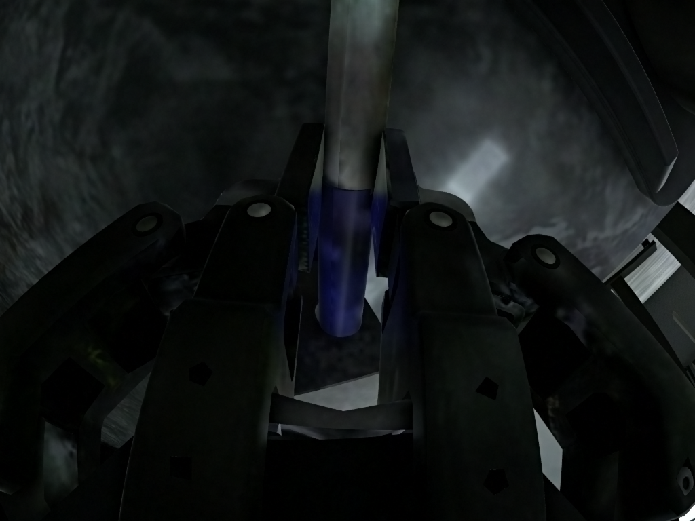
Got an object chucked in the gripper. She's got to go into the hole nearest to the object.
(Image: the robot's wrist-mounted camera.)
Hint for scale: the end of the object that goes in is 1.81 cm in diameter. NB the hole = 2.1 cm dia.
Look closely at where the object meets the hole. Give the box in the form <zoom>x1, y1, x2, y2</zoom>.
<zoom>190, 180, 440, 430</zoom>
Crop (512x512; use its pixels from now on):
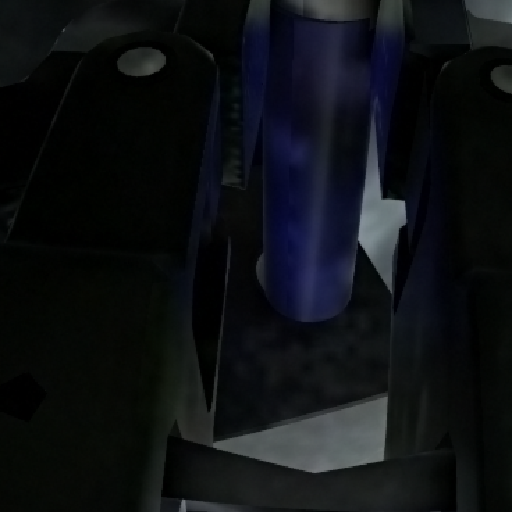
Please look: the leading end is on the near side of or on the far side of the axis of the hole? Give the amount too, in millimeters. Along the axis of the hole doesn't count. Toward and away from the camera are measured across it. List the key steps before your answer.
Leading end at [307, 289], hole at [303, 273]
Gap along the axis ≈ 7.3 mm
Pushed straight in, it lands at [301, 311]
Its miss has a component of 37.1 px to the near side
Scale that way ≈ 3.4 px/mm
Offset = 37.1 / 3.4 = 10.9 mm
Answer: 10.9 mm to the near side
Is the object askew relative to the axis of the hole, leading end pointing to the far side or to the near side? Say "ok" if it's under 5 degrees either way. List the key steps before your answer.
If it were straight, the object would be seen about 43° from end-on
It's seen about 41° from end-on
Its tail end leans 43 - 41 = 2° to the near side, so its leading end points to the far side
Answer: ok
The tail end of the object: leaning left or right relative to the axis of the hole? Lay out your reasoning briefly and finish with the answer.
Leading end at [307, 289]
50 mm back along its center line: [313, 73]
If it were straight, that would be at [365, 74]
The difference has a component of 50.5 px left
At about 6.49 px/mm, that's 50.5 / 6.49 = 7.8 mm
Its tail end leans asin(7.8 / 50) = 9° that way, so its leading end points right
Answer: Left
